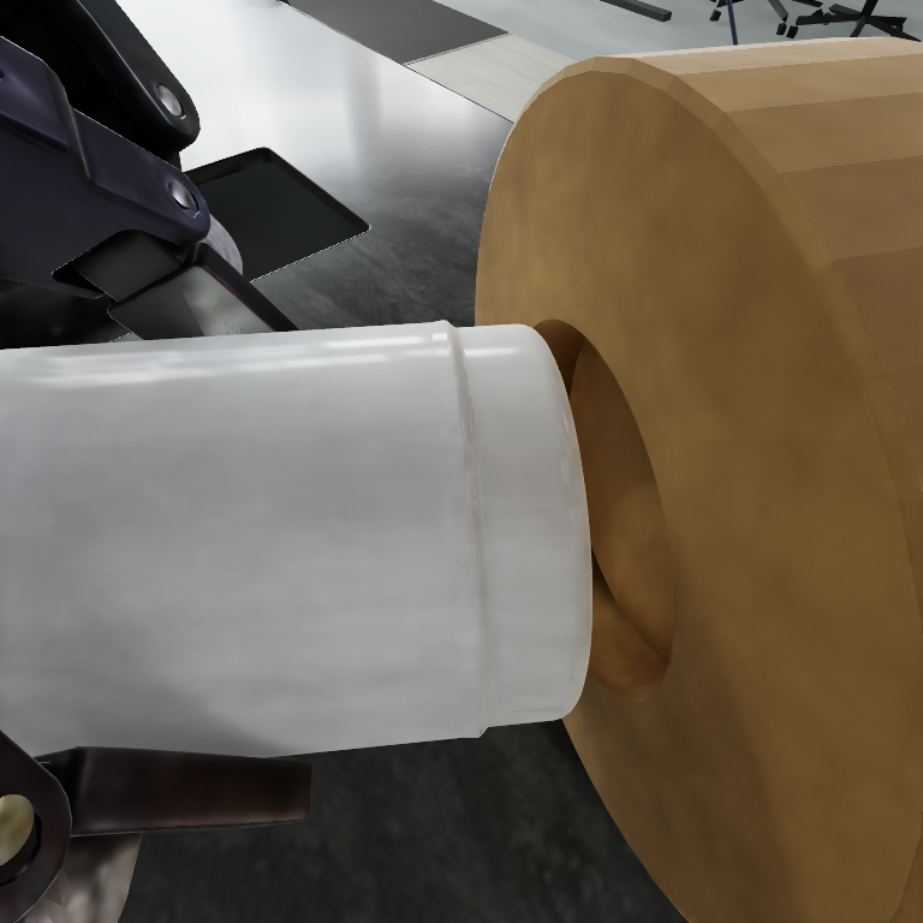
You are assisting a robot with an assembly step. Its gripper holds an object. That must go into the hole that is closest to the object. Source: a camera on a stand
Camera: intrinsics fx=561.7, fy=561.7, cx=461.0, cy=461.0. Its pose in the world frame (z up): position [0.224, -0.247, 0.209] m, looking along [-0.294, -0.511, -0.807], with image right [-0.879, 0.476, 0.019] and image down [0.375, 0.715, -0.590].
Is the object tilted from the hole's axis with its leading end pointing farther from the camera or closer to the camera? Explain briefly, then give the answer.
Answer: If it were straight, the object would be seen about 74° from end-on
It's seen about 79° from end-on
Its tail end leans 79 - 74 = 5° farther from the camera, so its leading end points closer to the camera
=> Closer
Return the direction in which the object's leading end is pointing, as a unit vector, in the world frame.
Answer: [-0.92, 0.39, 0.02]
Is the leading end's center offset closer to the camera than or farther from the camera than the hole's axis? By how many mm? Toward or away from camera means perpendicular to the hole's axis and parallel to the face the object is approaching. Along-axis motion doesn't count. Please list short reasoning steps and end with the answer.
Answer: Leading end at [542, 514], hole at [570, 507]
Gap along the axis ≈ 6.7 mm
Pushed straight in, it lands at [577, 506]
Its miss has a component of 6.9 px closer to the camera
Scale that way ≈ 1.8 px/mm
Offset = 6.9 / 1.8 = 3.8 mm
=> 3.8 mm closer
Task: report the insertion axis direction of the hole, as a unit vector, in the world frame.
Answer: [-0.97, 0.24, 0.00]
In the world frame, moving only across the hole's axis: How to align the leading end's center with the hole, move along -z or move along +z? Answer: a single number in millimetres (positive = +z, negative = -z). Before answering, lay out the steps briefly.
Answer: Move down in the image ≈ -0.1 mm, along [0.21, 0.86, -0.47]
Move farther from the camera ≈ 3.9 mm, along [-0.11, -0.46, -0.88]
z: -0.1 × -0.47 + 3.9 × -0.88 = -3.4 mm
=> -3.4
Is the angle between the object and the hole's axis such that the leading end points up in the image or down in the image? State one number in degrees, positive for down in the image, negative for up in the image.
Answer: 7
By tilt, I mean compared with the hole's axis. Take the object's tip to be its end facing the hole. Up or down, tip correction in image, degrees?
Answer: Up 7°
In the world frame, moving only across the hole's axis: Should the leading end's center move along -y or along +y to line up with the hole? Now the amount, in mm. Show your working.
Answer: Move down in the image ≈ -0.1 mm, along [0.21, 0.86, -0.47]
Move farther from the camera ≈ 3.9 mm, along [-0.11, -0.46, -0.88]
y: -0.1 × 0.86 + 3.9 × -0.46 = -1.9 mm
=> 1.9 mm -y
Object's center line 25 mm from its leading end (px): [405, 525]
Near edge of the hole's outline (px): [658, 488]
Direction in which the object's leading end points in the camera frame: [1.00, -0.08, 0.05]
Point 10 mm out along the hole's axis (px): [520, 518]
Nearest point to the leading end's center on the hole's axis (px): [536, 514]
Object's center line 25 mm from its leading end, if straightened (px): [407, 543]
